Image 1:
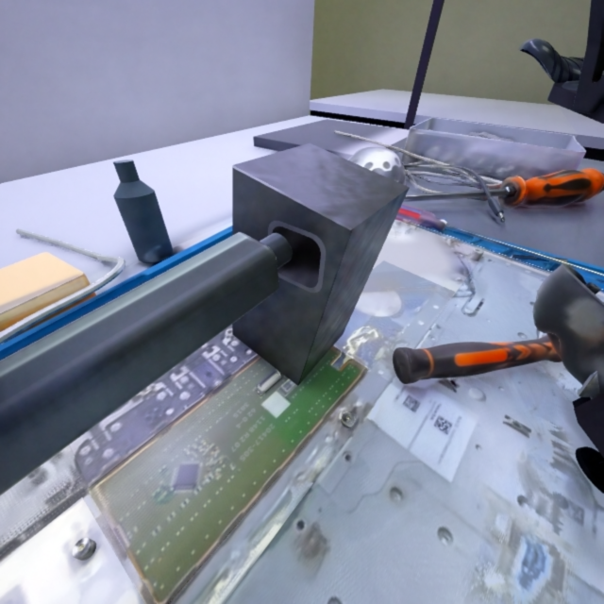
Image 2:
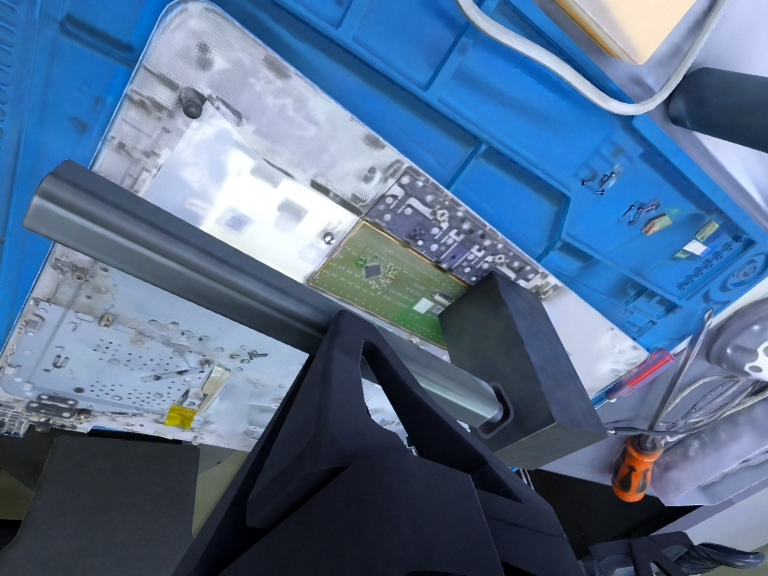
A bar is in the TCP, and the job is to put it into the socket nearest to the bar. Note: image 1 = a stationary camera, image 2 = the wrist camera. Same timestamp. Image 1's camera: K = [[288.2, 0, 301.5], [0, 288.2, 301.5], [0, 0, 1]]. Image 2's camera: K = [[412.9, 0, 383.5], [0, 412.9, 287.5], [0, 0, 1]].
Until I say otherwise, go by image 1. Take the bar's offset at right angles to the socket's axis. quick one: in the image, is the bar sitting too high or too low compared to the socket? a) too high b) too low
a
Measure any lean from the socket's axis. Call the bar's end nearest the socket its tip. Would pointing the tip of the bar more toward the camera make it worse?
Yes
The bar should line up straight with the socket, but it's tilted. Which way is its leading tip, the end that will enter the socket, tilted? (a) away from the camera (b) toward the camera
b
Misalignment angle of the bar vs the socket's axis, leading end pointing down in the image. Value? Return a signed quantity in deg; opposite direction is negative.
-0.5
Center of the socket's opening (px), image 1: (294, 257)
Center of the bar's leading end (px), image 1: (281, 247)
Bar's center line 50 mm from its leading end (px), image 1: (120, 349)
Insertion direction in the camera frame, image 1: [0.59, -0.51, 0.63]
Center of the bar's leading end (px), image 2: (494, 411)
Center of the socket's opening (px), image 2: (490, 409)
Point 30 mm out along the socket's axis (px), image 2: (444, 397)
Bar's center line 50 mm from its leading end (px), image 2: (415, 373)
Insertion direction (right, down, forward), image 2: [0.78, 0.33, 0.53]
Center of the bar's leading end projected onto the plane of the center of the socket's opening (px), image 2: (498, 413)
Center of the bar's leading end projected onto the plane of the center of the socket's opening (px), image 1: (286, 243)
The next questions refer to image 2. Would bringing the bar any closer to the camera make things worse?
Yes
